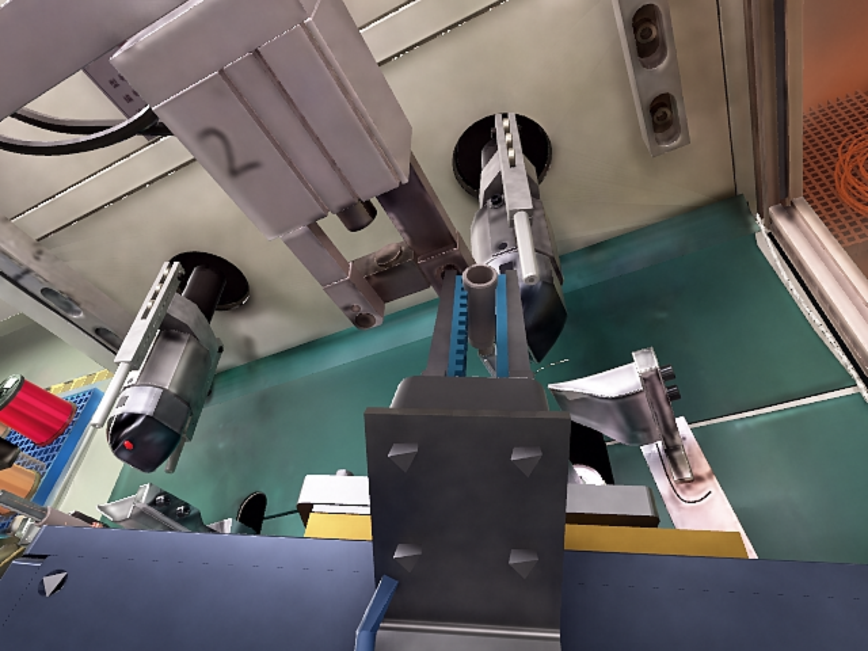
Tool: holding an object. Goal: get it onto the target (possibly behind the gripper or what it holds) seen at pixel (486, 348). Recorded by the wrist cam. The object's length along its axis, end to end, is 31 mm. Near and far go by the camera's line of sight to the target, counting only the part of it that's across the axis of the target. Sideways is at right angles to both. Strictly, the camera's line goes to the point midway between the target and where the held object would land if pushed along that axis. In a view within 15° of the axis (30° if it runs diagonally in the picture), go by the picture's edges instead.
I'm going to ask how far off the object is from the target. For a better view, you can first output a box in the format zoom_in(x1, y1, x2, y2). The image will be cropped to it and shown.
zoom_in(400, 250, 540, 390)
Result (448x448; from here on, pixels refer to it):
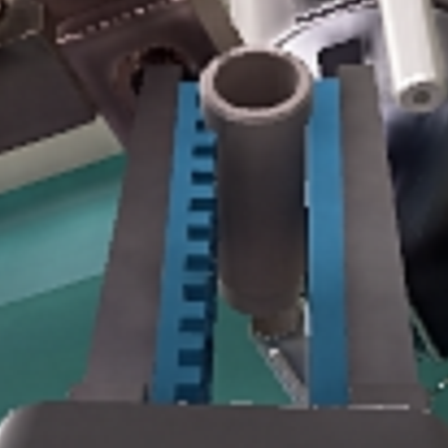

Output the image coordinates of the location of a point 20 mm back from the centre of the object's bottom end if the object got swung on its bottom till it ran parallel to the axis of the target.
[185, 168]

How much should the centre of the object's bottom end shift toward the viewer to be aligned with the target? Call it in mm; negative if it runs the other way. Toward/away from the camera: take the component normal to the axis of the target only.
0.6

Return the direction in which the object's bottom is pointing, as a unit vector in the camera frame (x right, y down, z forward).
[0.08, 0.67, 0.74]

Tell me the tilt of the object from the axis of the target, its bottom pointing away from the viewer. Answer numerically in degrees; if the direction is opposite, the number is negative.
9

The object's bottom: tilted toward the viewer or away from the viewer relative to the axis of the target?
away

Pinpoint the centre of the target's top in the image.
[275, 315]

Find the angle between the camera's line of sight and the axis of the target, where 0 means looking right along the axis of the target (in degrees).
44

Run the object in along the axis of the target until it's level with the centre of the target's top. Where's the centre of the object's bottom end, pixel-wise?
[276, 309]

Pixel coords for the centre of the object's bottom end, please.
[261, 284]

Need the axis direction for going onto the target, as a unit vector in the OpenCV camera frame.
[0.44, 0.61, 0.66]

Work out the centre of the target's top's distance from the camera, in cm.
19.5 cm

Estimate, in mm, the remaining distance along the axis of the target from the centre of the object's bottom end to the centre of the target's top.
4.6 mm

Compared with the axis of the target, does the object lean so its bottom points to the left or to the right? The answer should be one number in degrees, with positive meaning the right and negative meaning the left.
-20

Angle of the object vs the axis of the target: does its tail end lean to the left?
no
